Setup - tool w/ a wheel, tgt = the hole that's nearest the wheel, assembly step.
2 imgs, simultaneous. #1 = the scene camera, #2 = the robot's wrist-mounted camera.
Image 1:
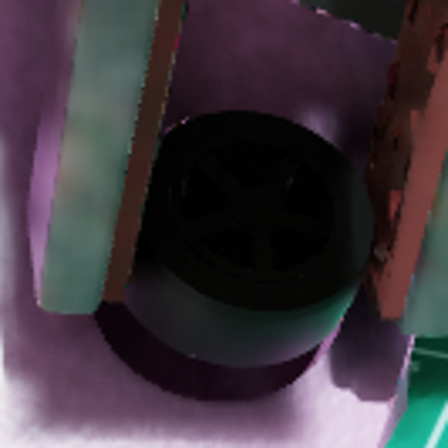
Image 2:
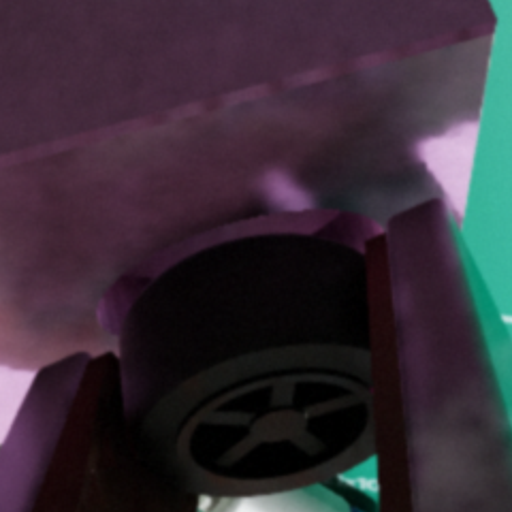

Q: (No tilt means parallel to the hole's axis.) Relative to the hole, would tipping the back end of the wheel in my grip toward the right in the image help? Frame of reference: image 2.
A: Yes
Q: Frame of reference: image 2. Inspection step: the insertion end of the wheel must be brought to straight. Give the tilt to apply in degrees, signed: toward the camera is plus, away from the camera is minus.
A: 16°
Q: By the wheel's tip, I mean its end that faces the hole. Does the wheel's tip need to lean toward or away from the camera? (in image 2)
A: It needs to lean toward the camera.
